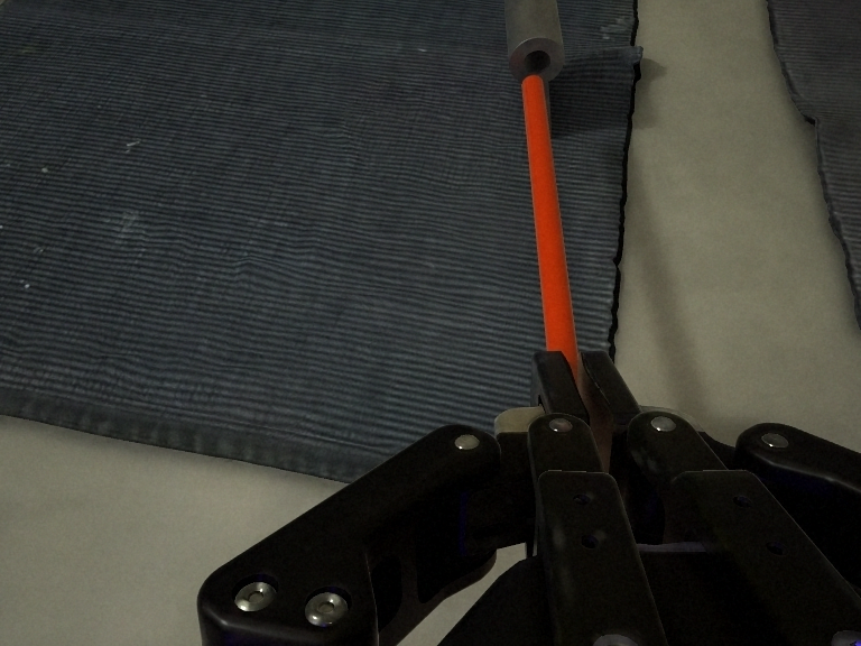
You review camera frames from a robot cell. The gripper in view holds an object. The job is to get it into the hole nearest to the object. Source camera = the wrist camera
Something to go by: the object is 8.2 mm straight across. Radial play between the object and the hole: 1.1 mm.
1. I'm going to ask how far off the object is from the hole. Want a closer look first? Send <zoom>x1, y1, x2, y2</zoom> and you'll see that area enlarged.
<zoom>480, 20, 600, 140</zoom>
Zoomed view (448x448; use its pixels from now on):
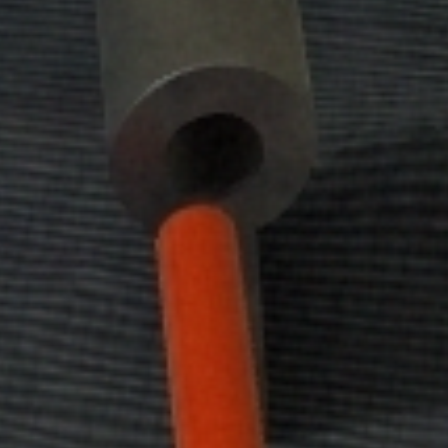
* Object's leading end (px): (196, 238)
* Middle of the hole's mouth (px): (213, 157)
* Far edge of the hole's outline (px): (217, 199)
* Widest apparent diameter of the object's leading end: 83 px
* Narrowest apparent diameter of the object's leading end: 69 px
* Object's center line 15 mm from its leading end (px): (206, 329)
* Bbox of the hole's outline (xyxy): [162, 113, 263, 200]
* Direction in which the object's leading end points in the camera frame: [0.02, -0.81, 0.59]
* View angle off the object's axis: 35°

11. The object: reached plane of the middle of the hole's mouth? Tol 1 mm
No
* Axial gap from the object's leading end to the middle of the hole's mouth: 11.6 mm
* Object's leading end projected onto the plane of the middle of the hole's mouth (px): (188, 166)
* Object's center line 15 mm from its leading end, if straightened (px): (207, 336)

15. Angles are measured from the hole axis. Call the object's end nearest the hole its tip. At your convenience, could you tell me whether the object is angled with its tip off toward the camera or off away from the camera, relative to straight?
Away

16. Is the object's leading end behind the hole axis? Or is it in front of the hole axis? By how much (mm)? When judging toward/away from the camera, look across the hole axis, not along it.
0.5 mm behind

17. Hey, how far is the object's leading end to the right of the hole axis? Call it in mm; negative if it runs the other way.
-2.6
